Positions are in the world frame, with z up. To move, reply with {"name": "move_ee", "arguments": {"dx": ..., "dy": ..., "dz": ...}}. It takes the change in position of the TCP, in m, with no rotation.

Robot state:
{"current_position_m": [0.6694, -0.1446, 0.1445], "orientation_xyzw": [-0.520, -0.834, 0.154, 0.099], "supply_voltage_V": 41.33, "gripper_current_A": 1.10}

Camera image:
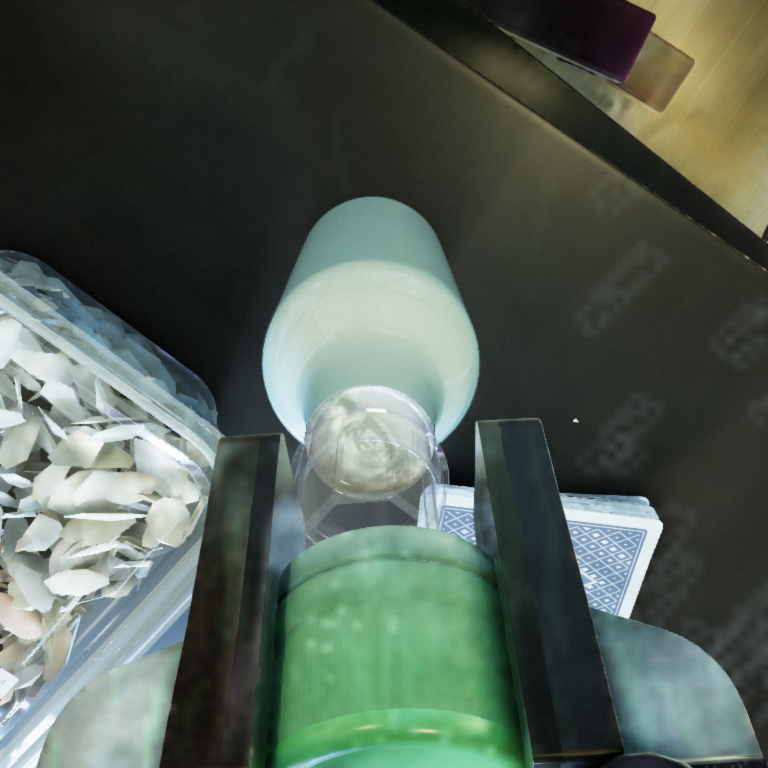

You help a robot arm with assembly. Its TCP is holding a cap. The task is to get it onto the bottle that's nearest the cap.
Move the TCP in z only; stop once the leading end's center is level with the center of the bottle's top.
{"name": "move_ee", "arguments": {"dx": 0.0000, "dy": 0.0000, "dz": -0.0147}}

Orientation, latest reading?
[-0.520, -0.834, 0.154, 0.099]

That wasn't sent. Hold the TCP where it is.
{"name": "move_ee", "arguments": {"dx": 0.0000, "dy": 0.0000, "dz": 0.0000}}
